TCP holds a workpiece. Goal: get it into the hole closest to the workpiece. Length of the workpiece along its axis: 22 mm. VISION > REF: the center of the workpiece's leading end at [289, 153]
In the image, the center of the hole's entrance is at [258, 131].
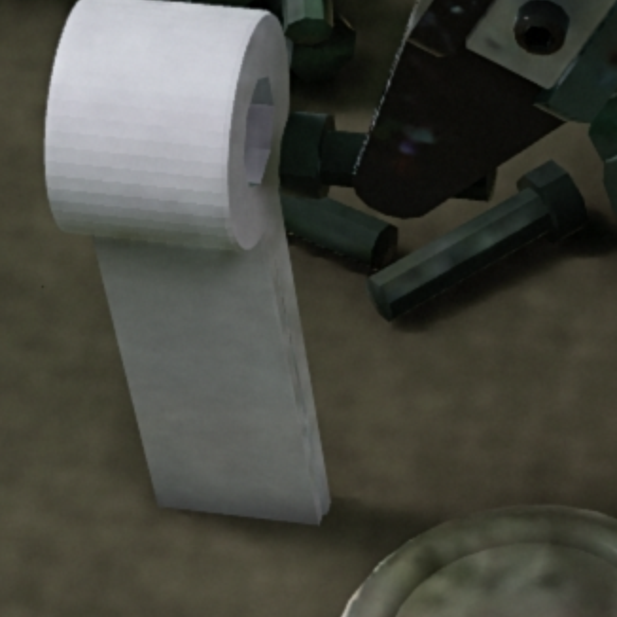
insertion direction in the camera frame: [-0.97, -0.10, 0.24]
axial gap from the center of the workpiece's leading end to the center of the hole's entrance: 3.0 mm
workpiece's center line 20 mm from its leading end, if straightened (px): [477, 172]
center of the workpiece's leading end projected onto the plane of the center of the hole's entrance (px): [261, 150]
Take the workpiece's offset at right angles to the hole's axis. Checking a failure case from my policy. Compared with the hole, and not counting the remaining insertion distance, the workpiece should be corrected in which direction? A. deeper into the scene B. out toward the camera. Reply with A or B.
B
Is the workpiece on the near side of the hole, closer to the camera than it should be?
No
